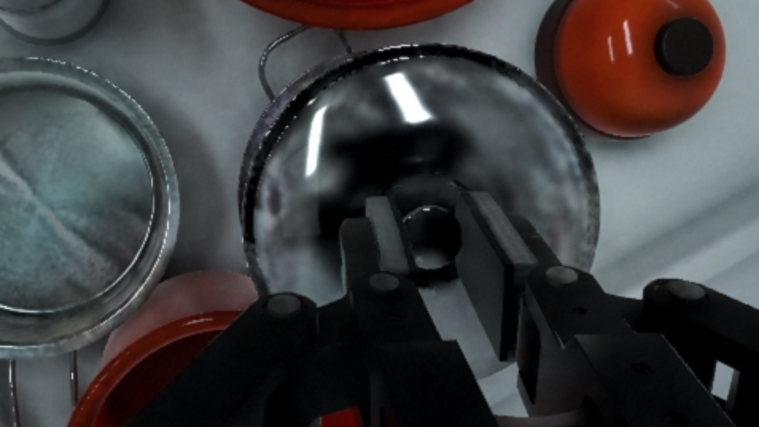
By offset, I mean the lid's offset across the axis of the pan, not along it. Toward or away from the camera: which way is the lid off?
Toward the camera
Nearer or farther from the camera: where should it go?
farther
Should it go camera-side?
No.
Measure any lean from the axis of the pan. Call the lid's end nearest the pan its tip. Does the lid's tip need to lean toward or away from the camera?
It needs to lean toward the camera.
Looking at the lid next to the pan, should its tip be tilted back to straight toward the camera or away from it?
Its tip should be tilted back toward the camera.
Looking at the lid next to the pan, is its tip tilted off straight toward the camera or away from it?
Its tip is tilted off away from the camera.
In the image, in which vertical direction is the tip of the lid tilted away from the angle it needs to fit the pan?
Up
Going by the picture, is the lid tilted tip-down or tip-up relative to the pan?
tip-up
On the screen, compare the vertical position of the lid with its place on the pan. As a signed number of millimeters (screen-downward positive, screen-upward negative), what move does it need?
-4 mm
